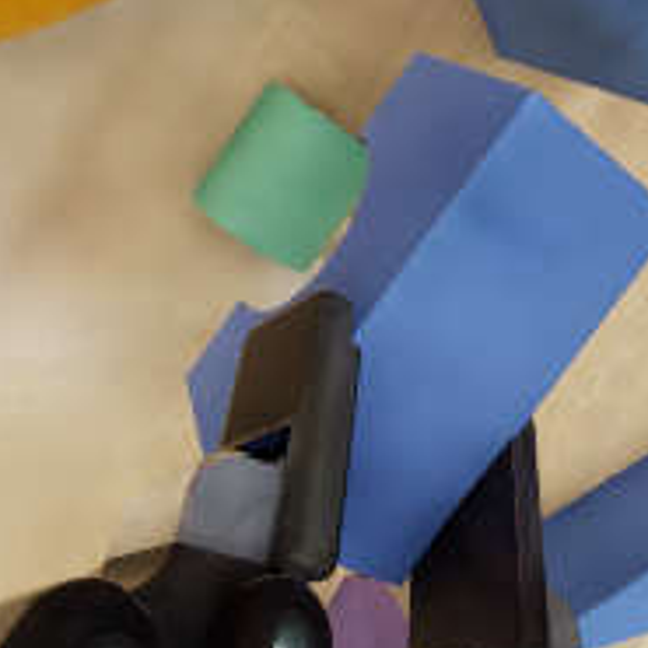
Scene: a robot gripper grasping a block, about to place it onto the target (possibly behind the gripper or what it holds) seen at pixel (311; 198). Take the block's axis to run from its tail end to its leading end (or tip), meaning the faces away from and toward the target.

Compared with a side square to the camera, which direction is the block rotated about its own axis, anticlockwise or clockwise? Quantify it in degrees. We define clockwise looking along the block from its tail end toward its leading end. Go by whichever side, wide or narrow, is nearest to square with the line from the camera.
anticlockwise, 15°

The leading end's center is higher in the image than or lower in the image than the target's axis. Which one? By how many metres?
lower, 0.0001 m

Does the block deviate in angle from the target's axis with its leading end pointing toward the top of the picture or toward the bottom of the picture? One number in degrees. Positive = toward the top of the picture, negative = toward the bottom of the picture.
-2

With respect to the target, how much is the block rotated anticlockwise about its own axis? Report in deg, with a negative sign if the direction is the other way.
-1

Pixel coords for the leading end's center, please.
(369, 260)

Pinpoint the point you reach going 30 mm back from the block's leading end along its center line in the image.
(437, 337)

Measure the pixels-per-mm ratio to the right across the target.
4.0

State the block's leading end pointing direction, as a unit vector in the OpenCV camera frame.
[-0.33, -0.31, 0.89]

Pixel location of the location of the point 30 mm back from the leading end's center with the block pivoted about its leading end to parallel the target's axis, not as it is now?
(445, 340)

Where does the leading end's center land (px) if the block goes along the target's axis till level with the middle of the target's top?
(311, 199)
